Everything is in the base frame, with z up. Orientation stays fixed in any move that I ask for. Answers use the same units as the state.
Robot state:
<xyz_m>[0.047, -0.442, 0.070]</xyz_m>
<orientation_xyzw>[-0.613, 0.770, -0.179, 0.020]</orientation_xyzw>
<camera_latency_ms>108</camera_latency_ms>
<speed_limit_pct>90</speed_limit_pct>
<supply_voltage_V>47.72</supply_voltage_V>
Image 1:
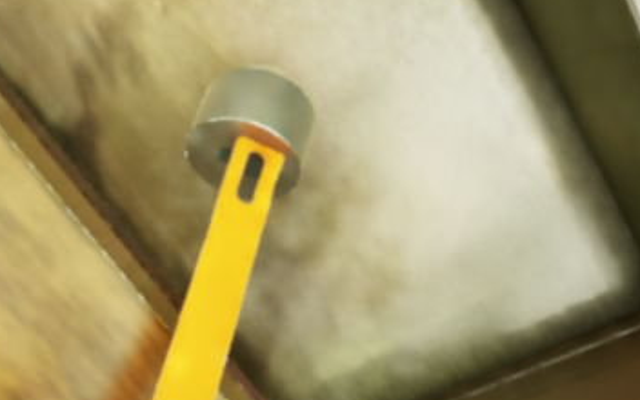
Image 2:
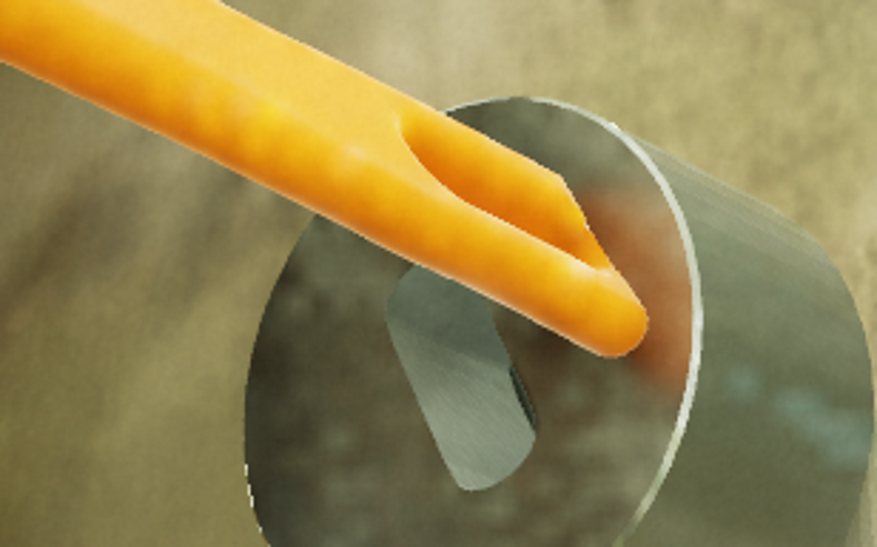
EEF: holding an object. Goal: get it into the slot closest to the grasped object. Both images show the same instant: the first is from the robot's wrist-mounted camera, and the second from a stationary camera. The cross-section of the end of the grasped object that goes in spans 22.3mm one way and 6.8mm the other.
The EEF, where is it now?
[0.047, -0.442, 0.070]
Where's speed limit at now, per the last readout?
90%
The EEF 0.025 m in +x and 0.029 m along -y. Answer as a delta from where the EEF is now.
[0.025, -0.029, 0.000]
